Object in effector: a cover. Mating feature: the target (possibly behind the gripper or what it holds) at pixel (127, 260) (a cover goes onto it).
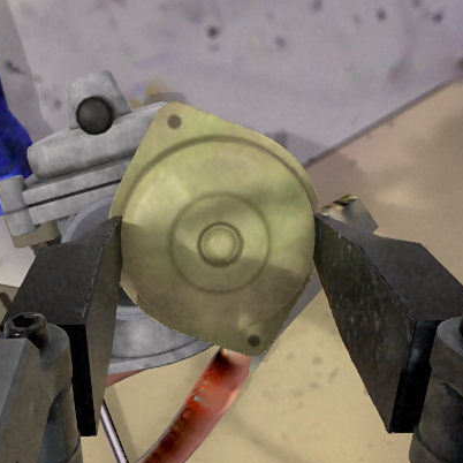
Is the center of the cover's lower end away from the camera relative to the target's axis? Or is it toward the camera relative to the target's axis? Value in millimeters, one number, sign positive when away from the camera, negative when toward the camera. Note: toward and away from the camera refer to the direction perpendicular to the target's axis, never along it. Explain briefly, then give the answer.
Leading end at [215, 235], target at [127, 260]
Gap along the axis ≈ 5.9 mm
Pushed straight on, it lands at [213, 229]
Its miss has a component of 26.6 px toward the camera
Scale that way ≈ 3.73 px/mm
Offset = 26.6 / 3.73 = 7.1 mm
Answer: -7.1
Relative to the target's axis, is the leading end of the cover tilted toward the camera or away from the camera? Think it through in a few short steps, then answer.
If it were straight, the cover would be seen about 17° from end-on
It's seen about 12° from end-on
Its rear end leans 17 - 12 = 5° toward the camera, so its leading end points away from the camera
Answer: away
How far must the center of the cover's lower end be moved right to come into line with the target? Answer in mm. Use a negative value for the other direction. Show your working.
Leading end at [215, 235], target at [127, 260]
Gap along the axis ≈ 5.9 mm
Pushed straight on, it lands at [213, 229]
Its miss has a component of 87.3 px right
Scale that way ≈ 3.9 px/mm
Offset = 87.3 / 3.9 = 22.4 mm
Answer: -22.4
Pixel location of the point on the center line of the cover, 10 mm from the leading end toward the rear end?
[219, 243]
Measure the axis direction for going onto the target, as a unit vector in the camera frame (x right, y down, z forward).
[-0.03, -0.31, 0.95]
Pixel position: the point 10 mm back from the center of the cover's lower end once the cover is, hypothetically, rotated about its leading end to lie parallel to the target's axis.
[219, 247]
